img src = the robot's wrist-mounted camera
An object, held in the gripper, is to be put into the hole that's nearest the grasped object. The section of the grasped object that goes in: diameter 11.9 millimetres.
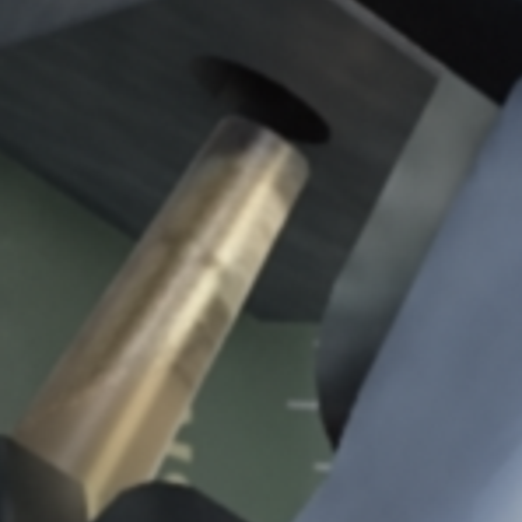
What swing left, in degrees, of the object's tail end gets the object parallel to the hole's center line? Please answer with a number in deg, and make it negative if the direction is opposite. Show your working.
Leading end at [266, 143]
30 mm back along its center line: [91, 439]
If it were straight, that would be at [98, 444]
The difference has a component of 8.1 px left
At about 11.96 px/mm, that's 8.1 / 11.96 = 0.7 mm
Its tail end leans asin(0.7 / 30) = 1° that way, so its leading end points right
Final answer: -1
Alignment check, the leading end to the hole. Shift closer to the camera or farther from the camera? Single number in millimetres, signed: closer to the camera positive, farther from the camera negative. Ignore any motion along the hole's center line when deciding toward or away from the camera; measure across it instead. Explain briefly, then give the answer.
Leading end at [266, 143], hole at [259, 100]
Gap along the axis ≈ 2.6 mm
Pushed straight in, it lands at [279, 119]
Its miss has a component of 6.6 px farther from the camera
Scale that way ≈ 3.3 px/mm
Offset = 6.6 / 3.3 = 2.0 mm
Final answer: +2.0
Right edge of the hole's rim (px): [330, 140]
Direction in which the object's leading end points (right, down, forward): [0.49, -0.81, 0.31]
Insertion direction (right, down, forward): [0.48, -0.83, 0.29]
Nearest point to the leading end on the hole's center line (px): [245, 124]
